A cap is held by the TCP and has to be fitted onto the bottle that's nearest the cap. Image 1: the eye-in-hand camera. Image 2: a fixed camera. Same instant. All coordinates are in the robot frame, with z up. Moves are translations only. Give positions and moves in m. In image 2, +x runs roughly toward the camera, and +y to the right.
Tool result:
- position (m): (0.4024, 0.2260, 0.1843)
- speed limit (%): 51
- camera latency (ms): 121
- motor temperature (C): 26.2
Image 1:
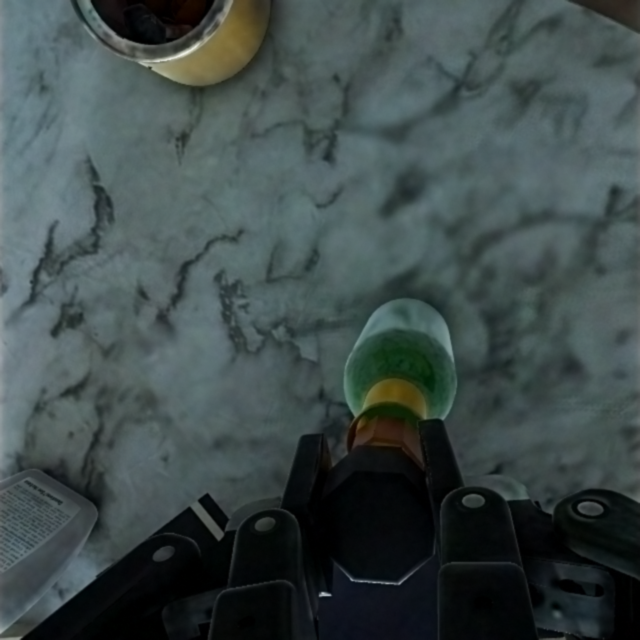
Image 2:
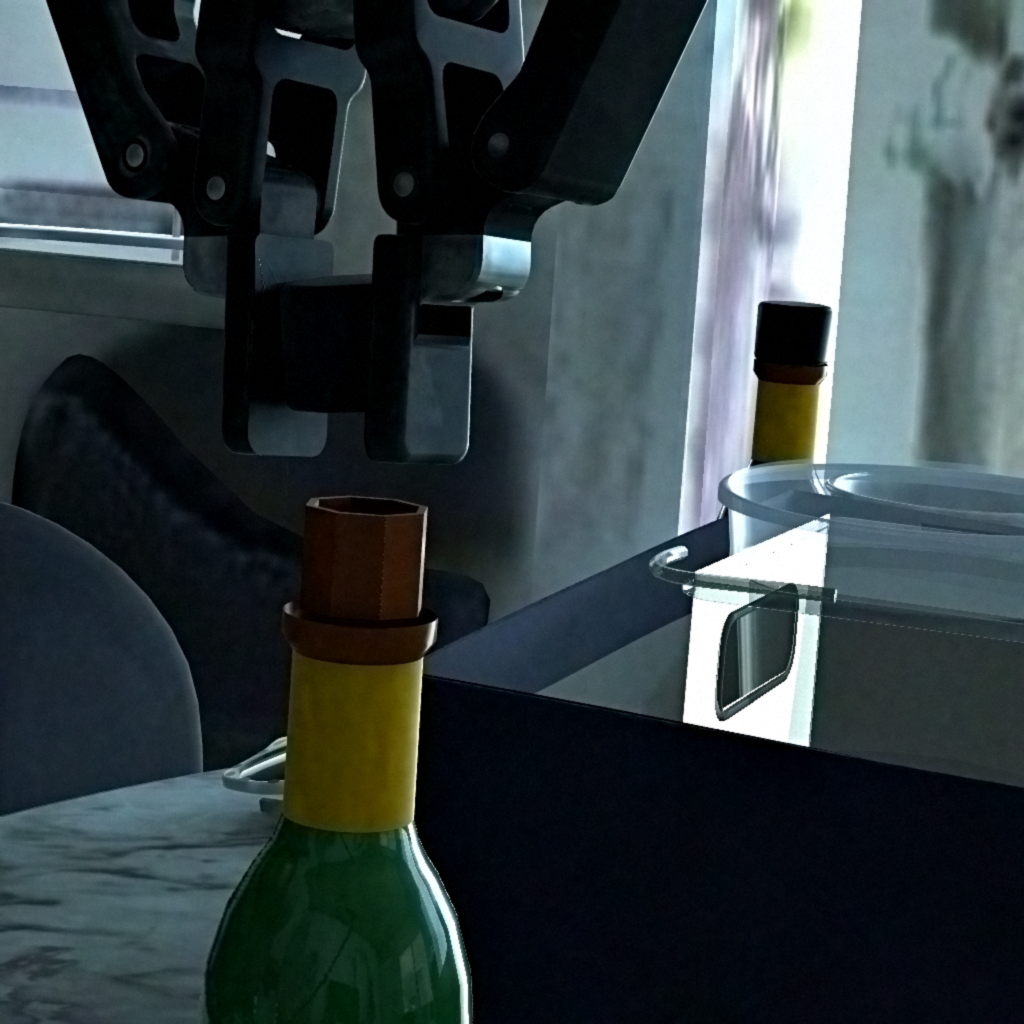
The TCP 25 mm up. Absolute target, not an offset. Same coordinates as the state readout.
(0.4024, 0.2260, 0.2093)
